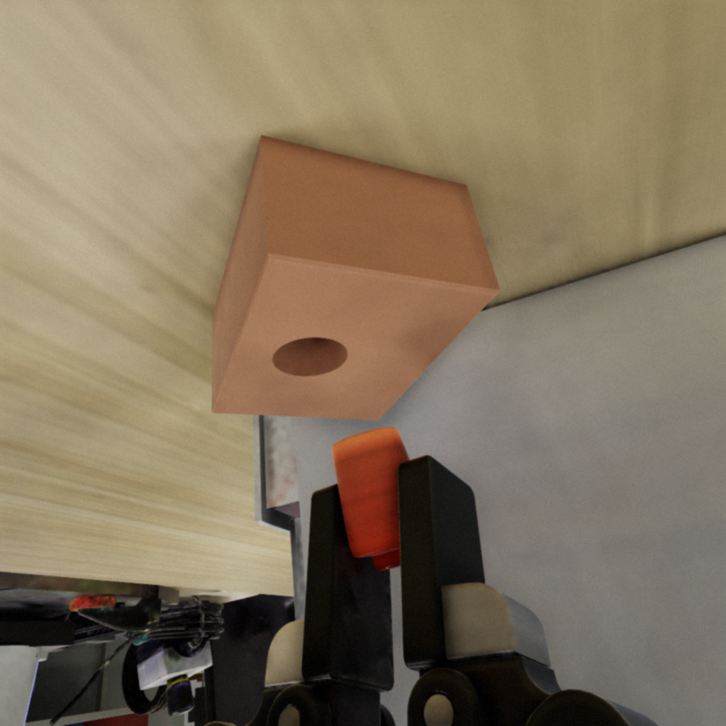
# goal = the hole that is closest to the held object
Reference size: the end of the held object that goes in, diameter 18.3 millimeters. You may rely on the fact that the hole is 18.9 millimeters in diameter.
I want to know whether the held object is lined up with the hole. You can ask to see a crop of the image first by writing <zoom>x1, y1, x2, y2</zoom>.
<zoom>190, 250, 600, 660</zoom>
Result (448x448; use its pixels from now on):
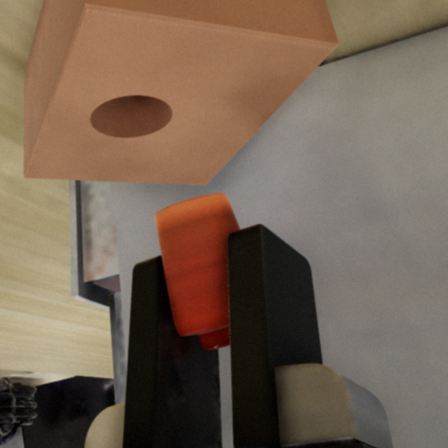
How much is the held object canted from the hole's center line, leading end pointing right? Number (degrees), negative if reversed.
-8
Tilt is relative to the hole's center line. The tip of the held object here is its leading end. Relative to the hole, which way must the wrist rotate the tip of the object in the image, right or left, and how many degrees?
Right, 8 degrees
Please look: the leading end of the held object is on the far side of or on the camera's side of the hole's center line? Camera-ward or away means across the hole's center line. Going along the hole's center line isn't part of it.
Camera's side
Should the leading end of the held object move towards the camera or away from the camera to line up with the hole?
Away
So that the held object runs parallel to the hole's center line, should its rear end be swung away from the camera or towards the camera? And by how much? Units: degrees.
12° towards
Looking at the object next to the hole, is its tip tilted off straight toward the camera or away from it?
Its tip is tilted off toward the camera.
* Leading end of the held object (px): (190, 204)
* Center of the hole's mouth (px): (131, 117)
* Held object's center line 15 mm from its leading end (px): (210, 276)
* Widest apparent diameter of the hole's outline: 82 px
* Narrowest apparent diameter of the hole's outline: 42 px
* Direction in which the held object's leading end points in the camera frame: [-0.27, -0.92, 0.28]
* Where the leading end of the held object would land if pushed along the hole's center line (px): (176, 106)
